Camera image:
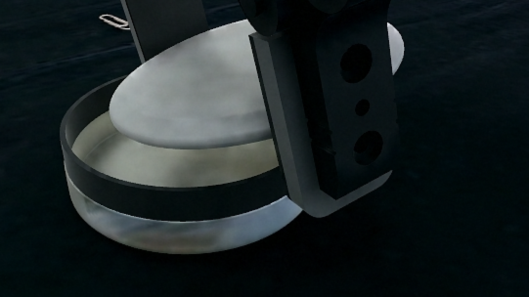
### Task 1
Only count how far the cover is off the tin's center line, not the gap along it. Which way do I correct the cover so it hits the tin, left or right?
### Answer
left
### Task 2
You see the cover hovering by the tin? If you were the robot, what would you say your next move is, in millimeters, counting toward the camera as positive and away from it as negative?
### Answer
-11.6 mm
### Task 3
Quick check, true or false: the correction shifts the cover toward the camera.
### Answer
False
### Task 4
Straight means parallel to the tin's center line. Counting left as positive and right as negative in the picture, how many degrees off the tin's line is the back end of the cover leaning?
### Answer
14°
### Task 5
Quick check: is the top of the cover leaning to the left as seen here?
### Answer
Yes.
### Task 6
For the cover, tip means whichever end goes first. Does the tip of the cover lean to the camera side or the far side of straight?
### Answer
It leans to the camera side, by 3°.
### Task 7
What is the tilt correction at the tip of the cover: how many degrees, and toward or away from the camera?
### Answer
3° away from the camera
